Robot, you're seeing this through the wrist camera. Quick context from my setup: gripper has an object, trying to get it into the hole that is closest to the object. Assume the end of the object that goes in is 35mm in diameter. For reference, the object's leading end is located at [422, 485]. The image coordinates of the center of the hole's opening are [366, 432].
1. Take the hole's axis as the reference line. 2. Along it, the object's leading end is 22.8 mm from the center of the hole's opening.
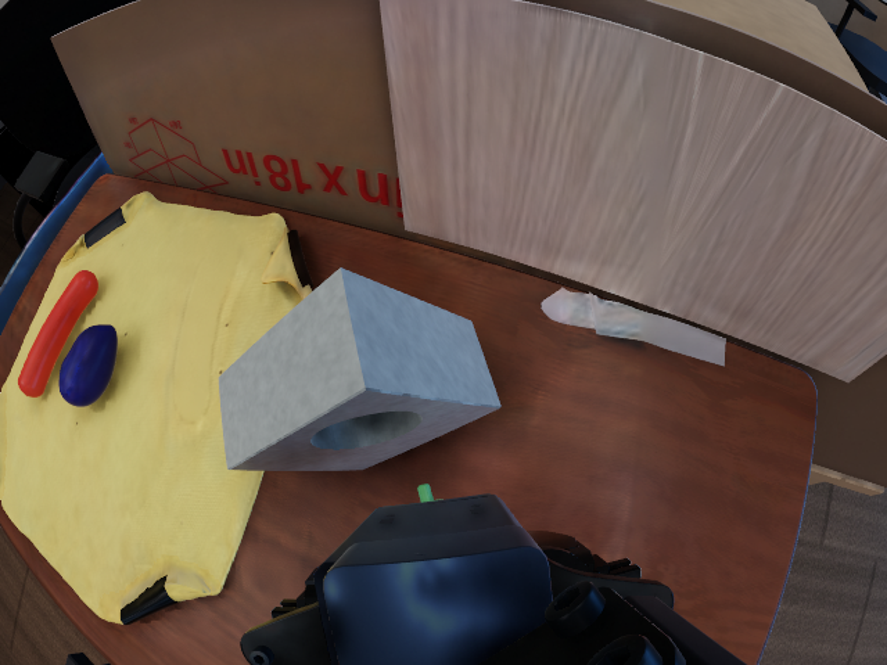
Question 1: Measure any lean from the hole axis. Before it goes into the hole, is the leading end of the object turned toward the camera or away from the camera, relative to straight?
away
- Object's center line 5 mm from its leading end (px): [426, 498]
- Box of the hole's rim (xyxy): [311, 411, 422, 449]
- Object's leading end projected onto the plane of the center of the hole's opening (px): [406, 423]
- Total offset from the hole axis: 14 mm
